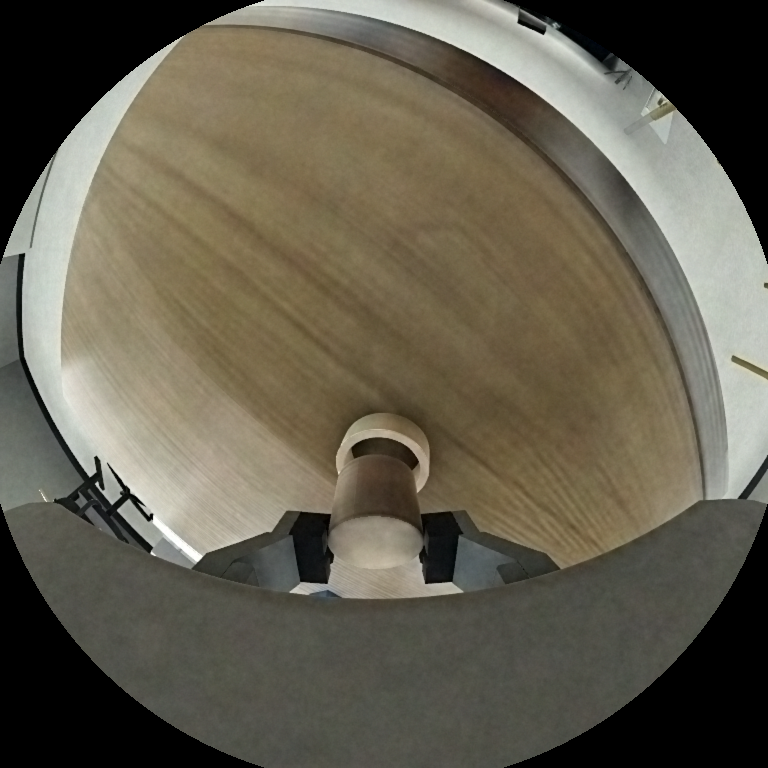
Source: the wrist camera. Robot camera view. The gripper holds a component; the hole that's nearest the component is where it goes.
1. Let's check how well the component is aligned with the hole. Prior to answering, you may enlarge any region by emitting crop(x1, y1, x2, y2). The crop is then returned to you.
crop(280, 340, 510, 570)
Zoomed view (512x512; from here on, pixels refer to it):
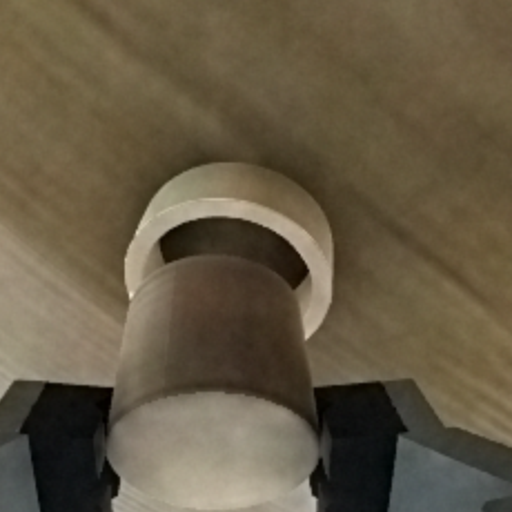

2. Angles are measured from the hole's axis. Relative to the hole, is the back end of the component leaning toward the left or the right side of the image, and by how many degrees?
Toward the right side, 8 degrees

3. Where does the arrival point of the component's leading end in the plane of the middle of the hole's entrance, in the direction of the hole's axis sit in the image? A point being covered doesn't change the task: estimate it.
(225, 271)

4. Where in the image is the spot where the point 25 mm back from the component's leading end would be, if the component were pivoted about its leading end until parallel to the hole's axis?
(187, 434)

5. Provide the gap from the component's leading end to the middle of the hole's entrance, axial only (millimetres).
14 mm

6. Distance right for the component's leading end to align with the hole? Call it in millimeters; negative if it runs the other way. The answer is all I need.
1

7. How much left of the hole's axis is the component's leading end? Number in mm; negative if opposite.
1

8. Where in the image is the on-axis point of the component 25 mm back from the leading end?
(213, 437)

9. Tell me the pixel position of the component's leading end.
(214, 320)

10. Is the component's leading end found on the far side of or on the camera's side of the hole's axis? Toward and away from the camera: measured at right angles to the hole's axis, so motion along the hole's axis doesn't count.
camera's side

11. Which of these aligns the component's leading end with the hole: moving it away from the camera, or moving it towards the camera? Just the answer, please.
away

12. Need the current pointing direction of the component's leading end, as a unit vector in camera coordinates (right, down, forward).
[-0.01, -0.37, 0.93]

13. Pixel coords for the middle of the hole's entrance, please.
(226, 289)
